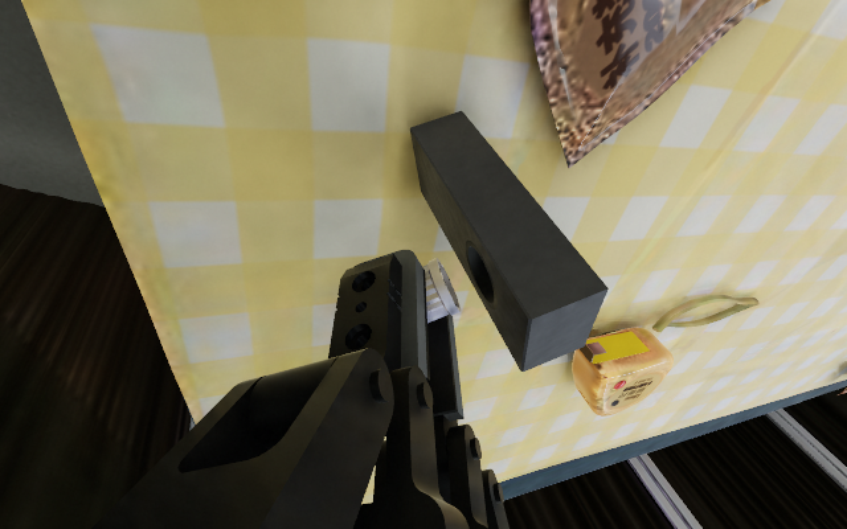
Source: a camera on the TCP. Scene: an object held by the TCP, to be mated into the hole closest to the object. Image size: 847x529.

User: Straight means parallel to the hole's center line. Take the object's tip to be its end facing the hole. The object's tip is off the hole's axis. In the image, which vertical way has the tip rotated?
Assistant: Up
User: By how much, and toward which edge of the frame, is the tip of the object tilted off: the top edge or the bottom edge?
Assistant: 3° toward the top edge
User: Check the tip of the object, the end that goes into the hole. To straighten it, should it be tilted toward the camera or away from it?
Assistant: Away from it
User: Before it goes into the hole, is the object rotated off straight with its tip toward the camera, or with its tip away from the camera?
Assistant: It's rotated with its tip toward the camera.
